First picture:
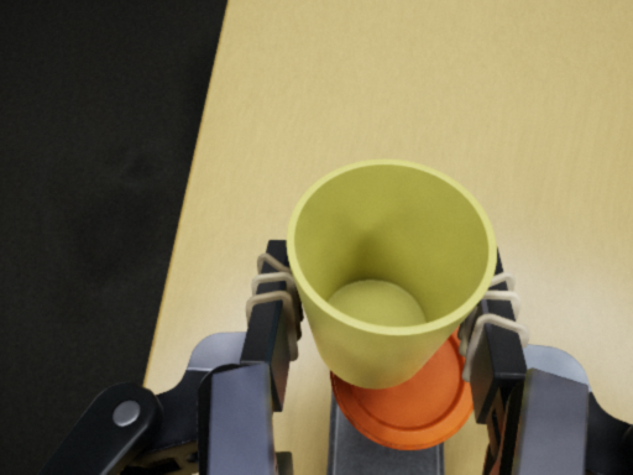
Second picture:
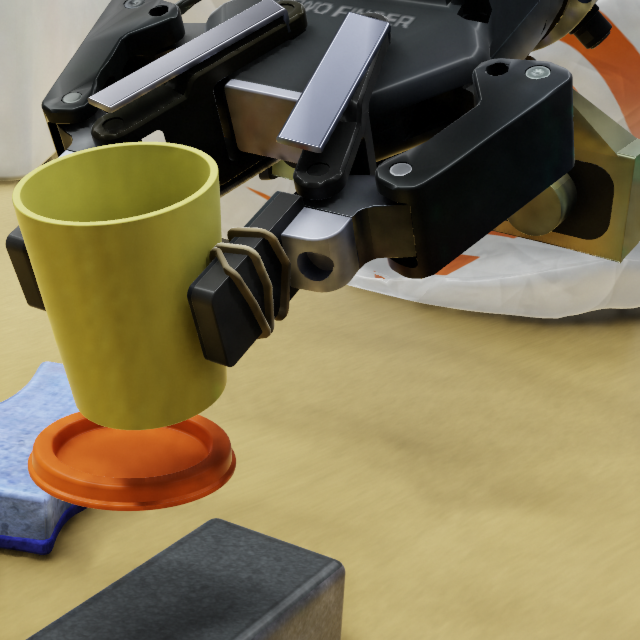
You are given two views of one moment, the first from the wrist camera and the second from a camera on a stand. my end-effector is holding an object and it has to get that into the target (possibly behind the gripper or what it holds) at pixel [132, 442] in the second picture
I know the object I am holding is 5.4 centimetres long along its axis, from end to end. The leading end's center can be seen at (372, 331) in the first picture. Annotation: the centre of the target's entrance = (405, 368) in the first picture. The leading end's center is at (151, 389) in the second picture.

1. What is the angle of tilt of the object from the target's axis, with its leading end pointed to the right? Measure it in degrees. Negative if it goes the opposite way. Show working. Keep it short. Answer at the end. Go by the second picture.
Leading end at (151, 389)
50 mm back along its center line: (118, 196)
If it were straight, that would be at (153, 184)
The difference has a component of 35.1 px to the left
At about 4.54 px/mm, that's 35.1 / 4.54 = 7.7 mm
Its top leans asin(7.7 / 50) = 9° that way, so its leading end points to the right
Answer: 9
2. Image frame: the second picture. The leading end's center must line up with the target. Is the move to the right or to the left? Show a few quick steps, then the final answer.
Leading end at (151, 389), target at (132, 442)
Gap along the axis ≈ 20.5 mm
Pushed straight in, it lands at (150, 467)
Its miss has a component of 18.3 px to the right
Scale that way ≈ 4.09 px/mm
Offset = 18.3 / 4.09 = 4.5 mm
Answer: left
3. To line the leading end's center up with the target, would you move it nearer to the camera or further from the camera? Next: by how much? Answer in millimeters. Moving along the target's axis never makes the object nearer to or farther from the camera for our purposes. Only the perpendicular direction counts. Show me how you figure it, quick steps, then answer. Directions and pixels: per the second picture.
Leading end at (151, 389), target at (132, 442)
Gap along the axis ≈ 20.5 mm
Pushed straight in, it lands at (150, 467)
Its miss has a component of 24.9 px nearer to the camera
Scale that way ≈ 1.77 px/mm
Offset = 24.9 / 1.77 = 14.1 mm
Answer: further, 14.1 mm
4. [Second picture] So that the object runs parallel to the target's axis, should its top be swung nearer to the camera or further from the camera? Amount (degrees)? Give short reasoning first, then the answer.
If it were straight, the object would be seen about 67° from end-on
It's seen about 59° from end-on
Its top leans 67 - 59 = 8° nearer to the camera, so its leading end points further from the camera
Answer: further, 8°
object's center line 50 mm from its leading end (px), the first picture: (388, 245)
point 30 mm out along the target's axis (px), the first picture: (415, 356)
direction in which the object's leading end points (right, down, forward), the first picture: [0.03, 0.55, 0.84]
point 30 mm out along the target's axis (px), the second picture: (133, 330)
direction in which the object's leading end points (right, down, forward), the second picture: [0.09, 0.87, 0.49]
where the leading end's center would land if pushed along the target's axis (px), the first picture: (370, 341)
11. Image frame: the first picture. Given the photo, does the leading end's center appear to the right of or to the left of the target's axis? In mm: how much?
left, 11.6 mm
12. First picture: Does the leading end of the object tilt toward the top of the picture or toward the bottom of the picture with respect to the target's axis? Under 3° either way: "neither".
down
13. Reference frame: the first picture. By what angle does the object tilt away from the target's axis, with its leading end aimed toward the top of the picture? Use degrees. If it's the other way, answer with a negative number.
-12
